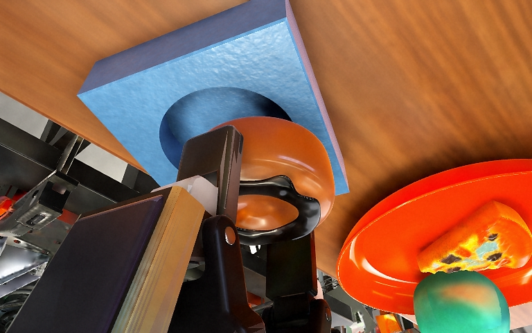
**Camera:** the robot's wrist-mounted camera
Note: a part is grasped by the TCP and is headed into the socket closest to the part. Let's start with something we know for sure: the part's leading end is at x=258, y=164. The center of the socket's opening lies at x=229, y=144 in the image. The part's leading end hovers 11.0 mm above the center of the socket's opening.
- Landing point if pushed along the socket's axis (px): x=259, y=146
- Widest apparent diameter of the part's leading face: 136 px
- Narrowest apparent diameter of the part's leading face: 88 px
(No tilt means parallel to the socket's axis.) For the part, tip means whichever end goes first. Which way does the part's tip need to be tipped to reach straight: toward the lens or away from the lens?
Away from the lens, by 3°.
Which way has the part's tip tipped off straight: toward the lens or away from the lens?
Toward the lens, by 3°.
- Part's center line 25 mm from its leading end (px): x=259, y=213
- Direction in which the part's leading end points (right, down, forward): [-0.02, -0.77, 0.64]
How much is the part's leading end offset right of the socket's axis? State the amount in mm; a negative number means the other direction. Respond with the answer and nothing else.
13
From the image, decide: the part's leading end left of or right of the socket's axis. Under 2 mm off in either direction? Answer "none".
Right
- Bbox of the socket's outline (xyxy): [159, 87, 297, 188]
